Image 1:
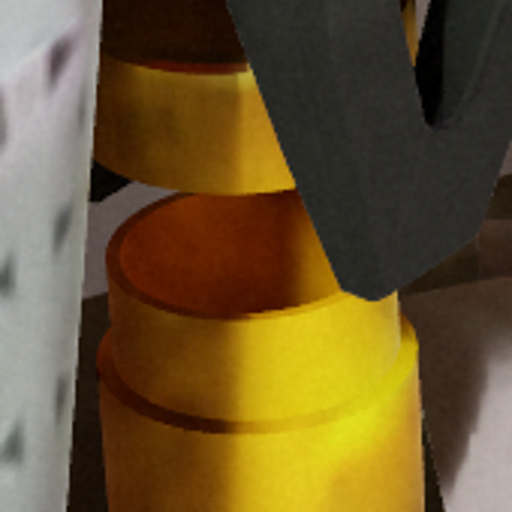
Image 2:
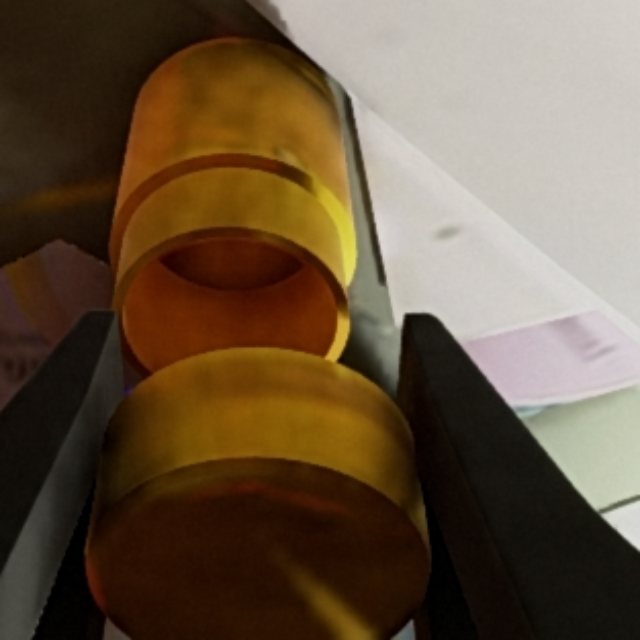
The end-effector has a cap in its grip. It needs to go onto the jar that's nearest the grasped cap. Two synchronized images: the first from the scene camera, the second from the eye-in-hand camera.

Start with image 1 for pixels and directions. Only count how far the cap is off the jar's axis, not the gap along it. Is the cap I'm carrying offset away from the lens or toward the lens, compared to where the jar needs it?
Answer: It's offset toward the lens.

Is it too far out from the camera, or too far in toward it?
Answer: Too far in toward the camera, 3.7 mm.
